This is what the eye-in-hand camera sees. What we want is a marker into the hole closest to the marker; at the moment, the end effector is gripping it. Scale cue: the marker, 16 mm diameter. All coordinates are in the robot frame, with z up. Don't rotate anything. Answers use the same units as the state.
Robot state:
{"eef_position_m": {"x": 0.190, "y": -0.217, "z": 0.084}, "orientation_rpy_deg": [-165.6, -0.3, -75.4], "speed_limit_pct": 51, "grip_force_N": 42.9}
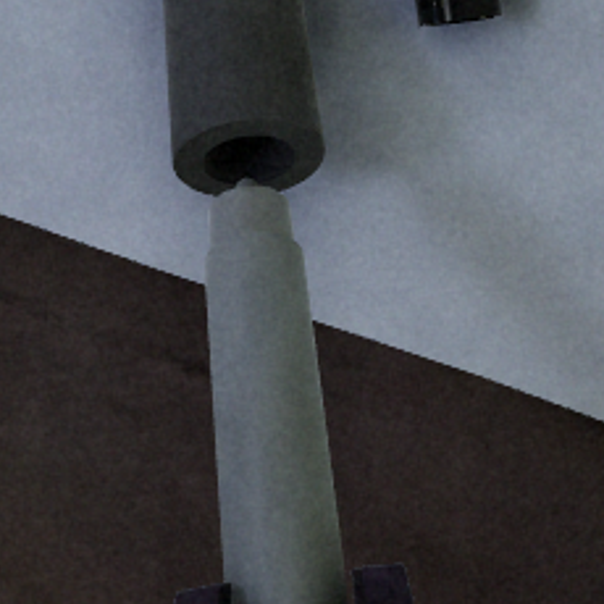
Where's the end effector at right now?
{"x": 0.190, "y": -0.217, "z": 0.084}
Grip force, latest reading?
42.9 N
